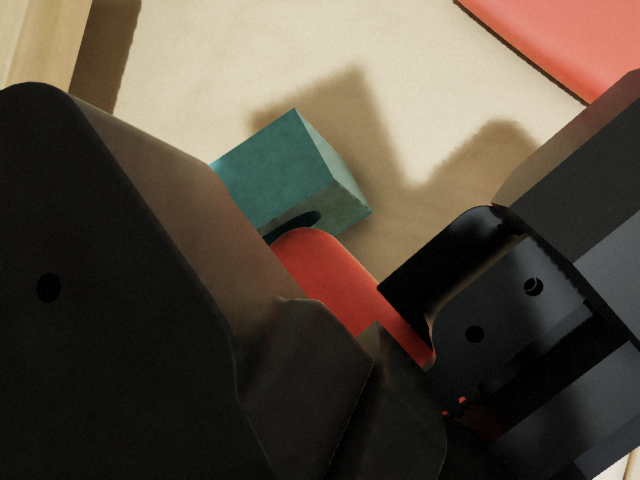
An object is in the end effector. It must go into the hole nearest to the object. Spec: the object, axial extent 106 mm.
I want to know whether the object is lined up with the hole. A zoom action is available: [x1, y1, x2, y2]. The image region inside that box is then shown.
[170, 200, 400, 430]
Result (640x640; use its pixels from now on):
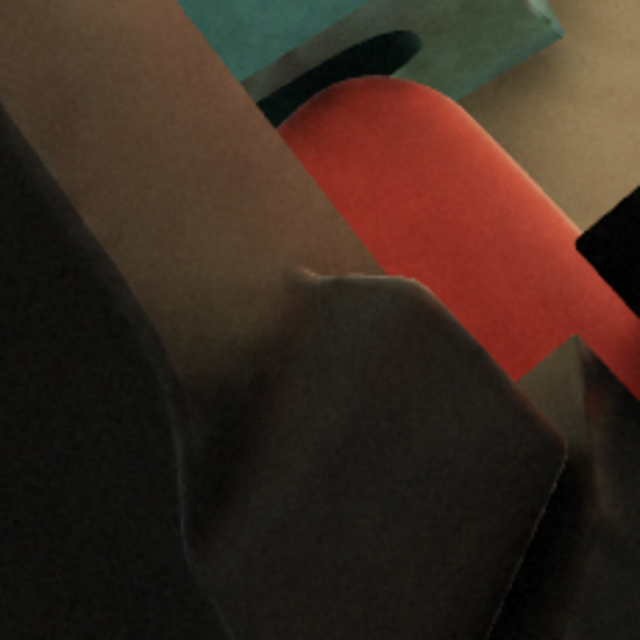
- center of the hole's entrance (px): x=306, y=101
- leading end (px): x=307, y=116
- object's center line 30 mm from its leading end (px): x=436, y=287
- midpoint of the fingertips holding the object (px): x=545, y=436
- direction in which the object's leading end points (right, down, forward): [-0.58, -0.73, 0.35]
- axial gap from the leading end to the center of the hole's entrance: 2.6 mm
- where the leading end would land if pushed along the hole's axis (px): x=299, y=100
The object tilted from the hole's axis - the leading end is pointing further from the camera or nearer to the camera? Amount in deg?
further, 7 deg
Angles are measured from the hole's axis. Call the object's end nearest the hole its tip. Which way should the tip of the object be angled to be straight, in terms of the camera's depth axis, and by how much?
Toward the camera, 7°
